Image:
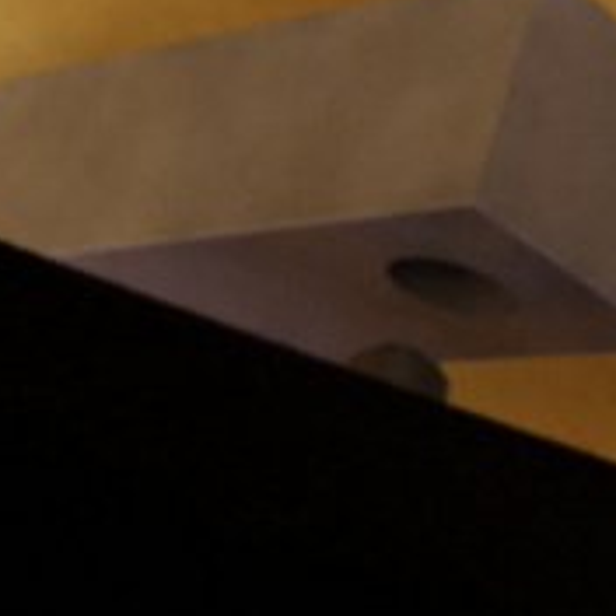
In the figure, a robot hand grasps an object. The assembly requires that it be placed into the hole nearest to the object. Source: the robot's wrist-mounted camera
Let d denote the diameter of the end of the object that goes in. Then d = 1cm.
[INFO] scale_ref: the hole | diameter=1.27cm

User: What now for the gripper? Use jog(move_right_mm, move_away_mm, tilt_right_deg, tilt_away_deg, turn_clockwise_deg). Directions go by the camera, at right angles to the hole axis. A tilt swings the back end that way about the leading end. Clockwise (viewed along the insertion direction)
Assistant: jog(2.6, -2.6, -3, 15, 0)

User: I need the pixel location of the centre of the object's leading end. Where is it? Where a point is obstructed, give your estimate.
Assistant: (399, 366)

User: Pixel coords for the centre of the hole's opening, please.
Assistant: (453, 288)

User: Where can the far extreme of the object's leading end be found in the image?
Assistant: (392, 394)

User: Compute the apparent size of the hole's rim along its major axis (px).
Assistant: 137

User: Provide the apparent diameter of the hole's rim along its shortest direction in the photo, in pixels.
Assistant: 47

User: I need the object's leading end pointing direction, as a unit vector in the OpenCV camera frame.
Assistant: [0.22, -0.77, 0.60]

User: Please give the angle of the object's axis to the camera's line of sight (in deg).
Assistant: 57

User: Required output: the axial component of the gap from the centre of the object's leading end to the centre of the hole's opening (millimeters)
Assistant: 8.0

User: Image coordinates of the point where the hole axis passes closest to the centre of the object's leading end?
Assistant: (429, 366)

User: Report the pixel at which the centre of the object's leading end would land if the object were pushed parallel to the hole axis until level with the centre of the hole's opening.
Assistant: (423, 289)
